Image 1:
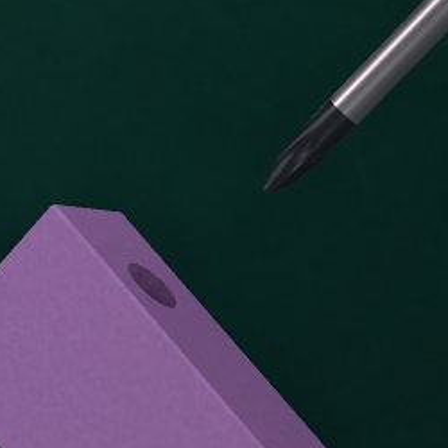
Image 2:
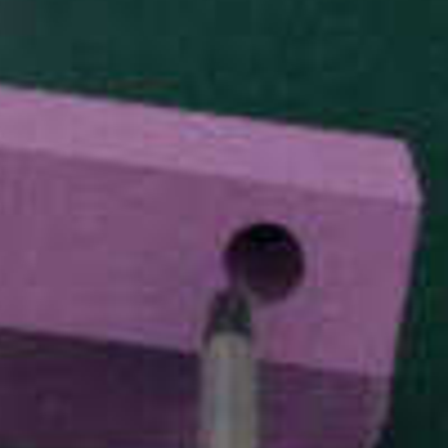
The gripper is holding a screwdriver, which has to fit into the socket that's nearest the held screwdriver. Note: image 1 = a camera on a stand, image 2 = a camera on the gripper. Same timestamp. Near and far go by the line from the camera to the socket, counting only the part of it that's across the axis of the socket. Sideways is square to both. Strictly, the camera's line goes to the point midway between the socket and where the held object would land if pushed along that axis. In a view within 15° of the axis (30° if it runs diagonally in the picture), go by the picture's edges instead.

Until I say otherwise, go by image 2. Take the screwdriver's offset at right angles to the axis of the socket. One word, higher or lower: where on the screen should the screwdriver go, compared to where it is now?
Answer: lower
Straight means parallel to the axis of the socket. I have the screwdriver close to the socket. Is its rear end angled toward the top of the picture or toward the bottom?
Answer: Bottom
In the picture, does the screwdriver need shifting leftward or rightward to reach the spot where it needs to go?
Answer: It needs shifting rightward.
